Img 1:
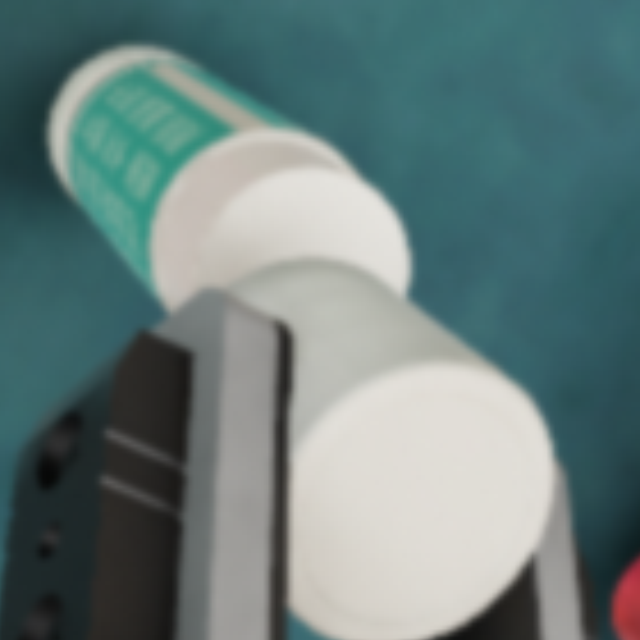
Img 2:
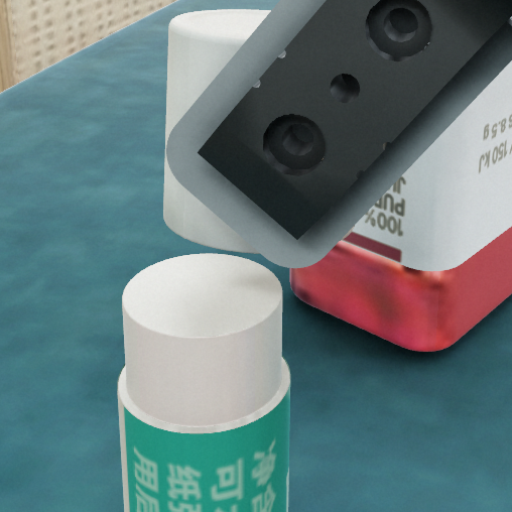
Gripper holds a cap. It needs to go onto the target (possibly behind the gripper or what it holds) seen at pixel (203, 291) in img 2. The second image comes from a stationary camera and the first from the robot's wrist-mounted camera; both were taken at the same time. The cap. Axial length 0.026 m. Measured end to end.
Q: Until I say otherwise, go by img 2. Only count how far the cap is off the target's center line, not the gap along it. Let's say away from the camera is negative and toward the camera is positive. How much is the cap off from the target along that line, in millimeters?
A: +2.7 mm
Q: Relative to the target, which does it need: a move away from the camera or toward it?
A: away
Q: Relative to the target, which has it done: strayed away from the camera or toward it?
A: toward
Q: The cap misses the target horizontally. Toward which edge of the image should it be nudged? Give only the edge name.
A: left
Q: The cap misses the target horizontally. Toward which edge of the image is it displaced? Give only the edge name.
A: right
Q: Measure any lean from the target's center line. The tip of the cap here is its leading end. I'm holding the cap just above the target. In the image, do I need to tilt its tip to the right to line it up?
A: Yes
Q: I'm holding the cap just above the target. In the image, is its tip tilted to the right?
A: No
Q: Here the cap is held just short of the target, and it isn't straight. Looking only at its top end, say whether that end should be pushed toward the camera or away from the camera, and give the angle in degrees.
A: Toward the camera, 6.7°
